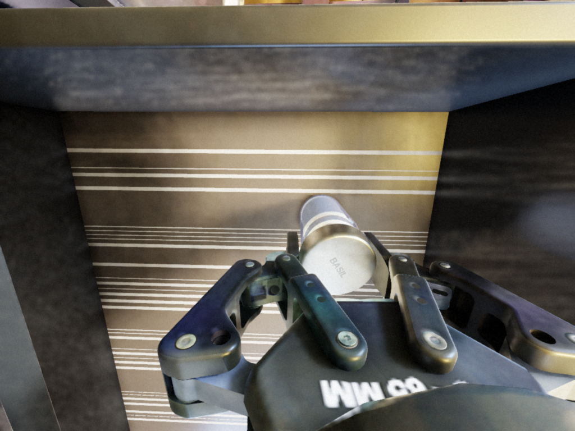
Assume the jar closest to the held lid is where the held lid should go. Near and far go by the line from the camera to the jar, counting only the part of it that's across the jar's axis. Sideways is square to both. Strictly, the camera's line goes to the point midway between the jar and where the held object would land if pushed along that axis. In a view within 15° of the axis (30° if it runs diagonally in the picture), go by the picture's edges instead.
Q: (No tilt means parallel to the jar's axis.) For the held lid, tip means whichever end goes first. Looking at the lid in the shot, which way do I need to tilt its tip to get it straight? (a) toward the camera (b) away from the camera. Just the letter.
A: b
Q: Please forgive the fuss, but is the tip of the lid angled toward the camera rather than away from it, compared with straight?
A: Yes
